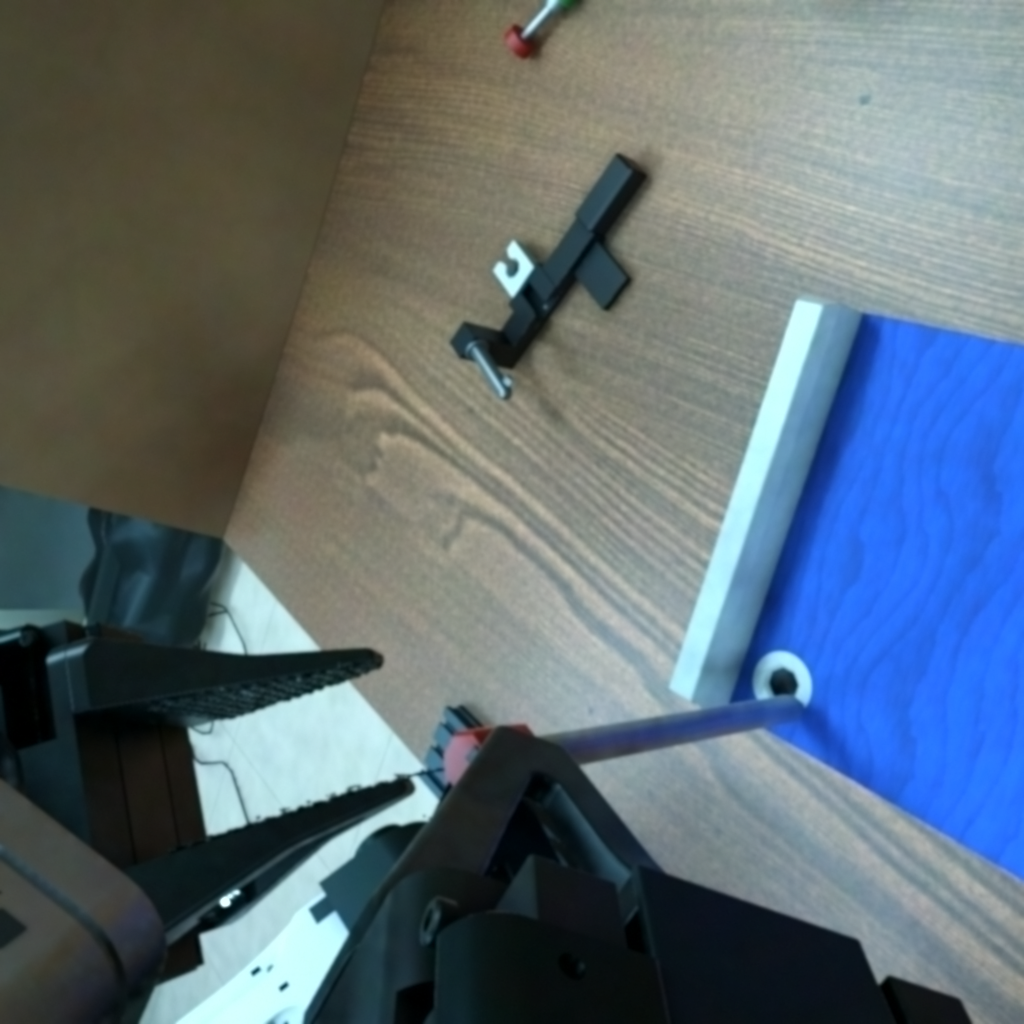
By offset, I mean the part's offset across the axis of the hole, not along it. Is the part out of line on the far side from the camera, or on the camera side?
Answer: On the camera side, 5.0 mm.

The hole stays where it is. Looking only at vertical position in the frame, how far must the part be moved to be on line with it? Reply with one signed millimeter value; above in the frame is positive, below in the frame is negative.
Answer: +6.5 mm

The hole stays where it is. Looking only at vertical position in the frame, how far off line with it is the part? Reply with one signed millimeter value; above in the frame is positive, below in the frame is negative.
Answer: -6.5 mm

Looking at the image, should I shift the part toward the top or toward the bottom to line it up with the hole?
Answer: Shift it toward the top of the image.
